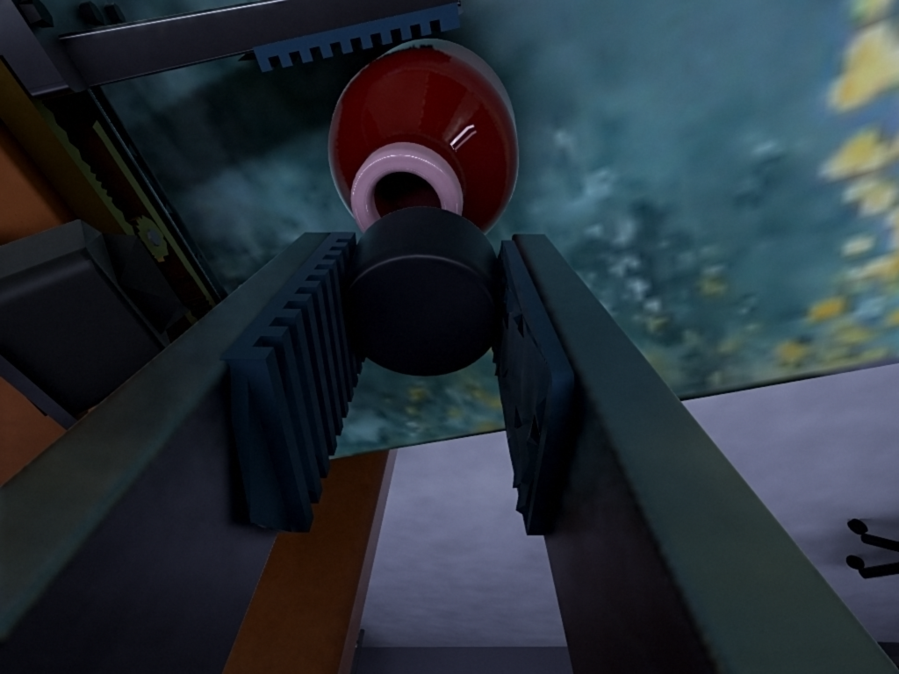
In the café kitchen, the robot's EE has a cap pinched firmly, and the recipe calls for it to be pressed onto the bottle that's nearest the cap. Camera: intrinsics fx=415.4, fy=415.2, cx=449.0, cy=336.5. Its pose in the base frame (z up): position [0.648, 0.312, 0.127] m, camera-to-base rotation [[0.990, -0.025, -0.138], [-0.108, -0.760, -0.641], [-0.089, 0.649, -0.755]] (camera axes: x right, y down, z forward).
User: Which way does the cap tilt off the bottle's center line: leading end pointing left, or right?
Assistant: Left
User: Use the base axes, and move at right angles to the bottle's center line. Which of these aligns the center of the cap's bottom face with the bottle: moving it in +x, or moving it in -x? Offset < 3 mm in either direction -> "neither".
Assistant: -x
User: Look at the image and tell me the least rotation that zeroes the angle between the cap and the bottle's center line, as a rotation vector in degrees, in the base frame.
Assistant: [-2, -4, 0]
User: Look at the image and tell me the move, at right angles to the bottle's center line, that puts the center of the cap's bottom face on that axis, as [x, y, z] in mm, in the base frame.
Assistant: [-4.9, 6.7, 0.0]
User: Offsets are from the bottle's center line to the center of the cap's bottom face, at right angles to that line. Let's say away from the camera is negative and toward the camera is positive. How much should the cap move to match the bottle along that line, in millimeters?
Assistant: +4 mm
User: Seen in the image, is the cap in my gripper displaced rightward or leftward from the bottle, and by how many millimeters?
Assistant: Rightward, 7 mm
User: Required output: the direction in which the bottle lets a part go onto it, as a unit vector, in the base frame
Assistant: [0.00, 0.00, -1.00]
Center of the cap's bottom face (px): x=425, y=274
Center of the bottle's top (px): x=404, y=211
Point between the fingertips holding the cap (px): x=426, y=297
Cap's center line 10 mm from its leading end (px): x=422, y=308
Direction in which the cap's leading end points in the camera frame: [0.01, -0.67, 0.75]
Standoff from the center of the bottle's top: 13 mm
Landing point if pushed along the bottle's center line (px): x=434, y=240
